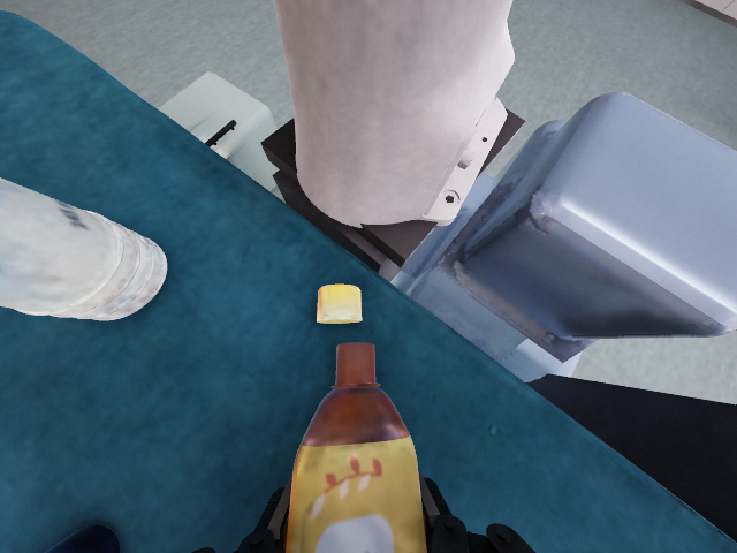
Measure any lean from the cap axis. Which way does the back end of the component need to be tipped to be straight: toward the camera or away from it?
The back end needs to be tipped away from the camera.
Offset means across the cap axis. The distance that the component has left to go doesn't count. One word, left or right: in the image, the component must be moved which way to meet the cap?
left
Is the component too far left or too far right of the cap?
right
